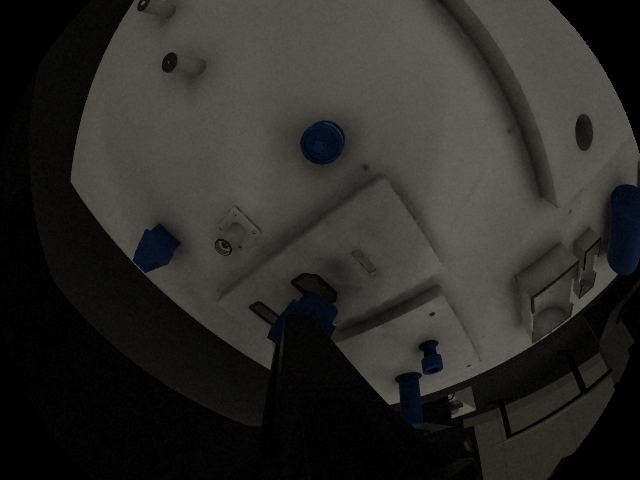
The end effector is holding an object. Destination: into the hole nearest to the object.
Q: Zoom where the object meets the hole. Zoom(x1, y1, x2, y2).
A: zoom(280, 240, 380, 340)
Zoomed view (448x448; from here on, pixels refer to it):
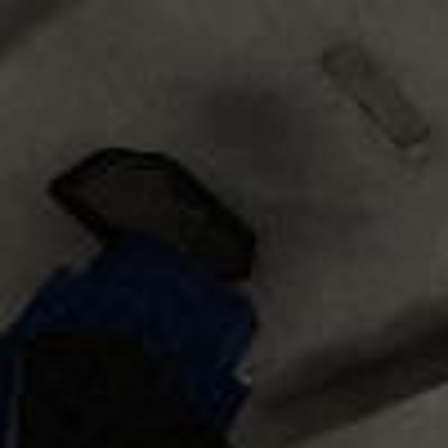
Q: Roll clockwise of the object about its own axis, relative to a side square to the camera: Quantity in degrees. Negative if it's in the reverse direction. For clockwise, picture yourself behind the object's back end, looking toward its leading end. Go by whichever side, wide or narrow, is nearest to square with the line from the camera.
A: 1
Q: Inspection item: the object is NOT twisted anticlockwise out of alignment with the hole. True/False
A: False
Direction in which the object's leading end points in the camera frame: [0.43, -0.45, 0.78]
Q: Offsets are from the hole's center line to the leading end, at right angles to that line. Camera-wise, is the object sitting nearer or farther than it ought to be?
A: farther
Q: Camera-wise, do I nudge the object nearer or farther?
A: nearer
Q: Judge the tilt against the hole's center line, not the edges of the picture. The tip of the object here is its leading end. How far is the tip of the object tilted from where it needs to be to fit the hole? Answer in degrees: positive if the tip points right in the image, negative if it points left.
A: +18°
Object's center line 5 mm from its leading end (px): [163, 315]
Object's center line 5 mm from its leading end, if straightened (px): [179, 320]
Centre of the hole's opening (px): [162, 225]
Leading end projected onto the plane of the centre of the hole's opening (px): [190, 247]
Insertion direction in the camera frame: [0.12, -0.52, 0.85]
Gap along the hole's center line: 5.3 mm
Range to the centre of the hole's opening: 10.9 cm
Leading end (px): [185, 284]
